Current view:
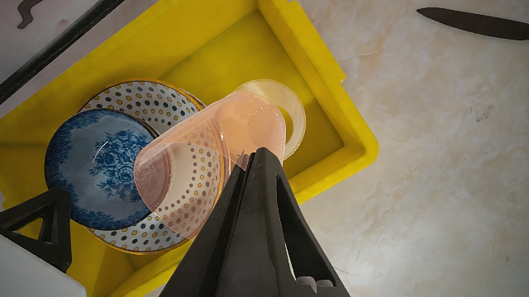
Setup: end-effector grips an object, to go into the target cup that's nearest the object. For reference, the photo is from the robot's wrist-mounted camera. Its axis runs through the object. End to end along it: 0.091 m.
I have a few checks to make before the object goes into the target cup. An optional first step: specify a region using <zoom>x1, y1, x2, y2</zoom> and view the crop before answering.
<zoom>100, 0, 350, 250</zoom>
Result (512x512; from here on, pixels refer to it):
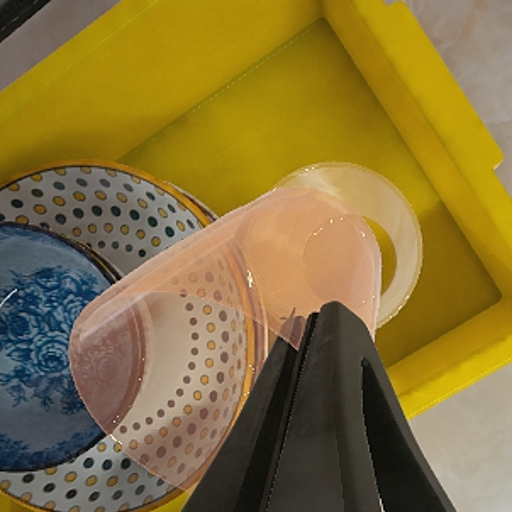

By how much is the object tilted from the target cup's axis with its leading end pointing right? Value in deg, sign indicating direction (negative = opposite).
+9

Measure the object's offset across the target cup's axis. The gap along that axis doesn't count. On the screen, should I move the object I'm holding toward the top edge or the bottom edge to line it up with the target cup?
top

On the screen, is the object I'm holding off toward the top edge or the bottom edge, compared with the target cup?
bottom

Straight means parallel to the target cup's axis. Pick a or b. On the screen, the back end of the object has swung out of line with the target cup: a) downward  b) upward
a
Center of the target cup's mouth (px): (331, 251)
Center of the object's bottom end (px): (308, 257)
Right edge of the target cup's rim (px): (418, 250)
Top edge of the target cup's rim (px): (331, 165)
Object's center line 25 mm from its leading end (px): (287, 289)
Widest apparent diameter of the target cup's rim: 171 px
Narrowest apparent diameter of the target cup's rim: 167 px
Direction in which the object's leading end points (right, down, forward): [0.26, -0.55, 0.79]
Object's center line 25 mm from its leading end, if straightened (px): (296, 252)
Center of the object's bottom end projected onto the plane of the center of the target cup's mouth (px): (319, 261)
